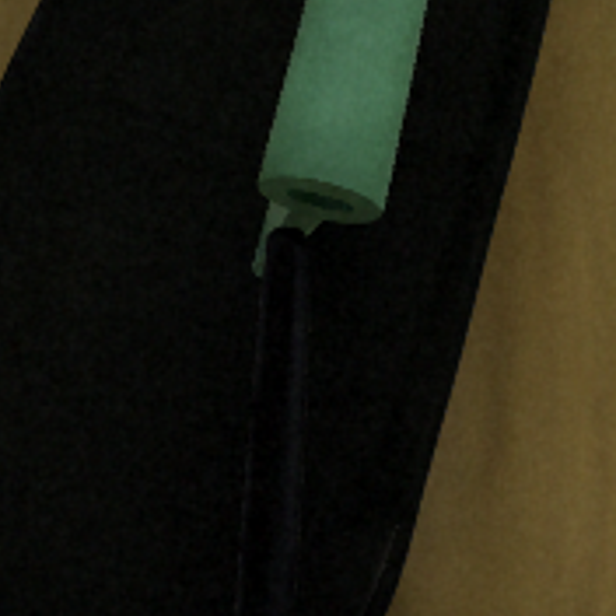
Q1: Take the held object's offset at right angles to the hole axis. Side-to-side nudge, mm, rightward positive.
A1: 2.5 mm

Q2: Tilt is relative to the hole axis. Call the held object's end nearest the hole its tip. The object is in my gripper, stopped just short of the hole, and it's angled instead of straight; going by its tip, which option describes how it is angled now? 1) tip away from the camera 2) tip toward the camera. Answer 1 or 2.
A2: 2

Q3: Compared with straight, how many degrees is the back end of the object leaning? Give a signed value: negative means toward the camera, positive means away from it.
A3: +16°

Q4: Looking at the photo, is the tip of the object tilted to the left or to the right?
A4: To the left.

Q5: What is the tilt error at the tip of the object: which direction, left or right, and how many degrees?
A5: Left, 9°

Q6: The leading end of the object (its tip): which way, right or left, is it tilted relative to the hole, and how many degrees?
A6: Left, 9°

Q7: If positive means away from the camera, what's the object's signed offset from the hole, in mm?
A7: +2.2 mm

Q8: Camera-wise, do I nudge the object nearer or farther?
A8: nearer
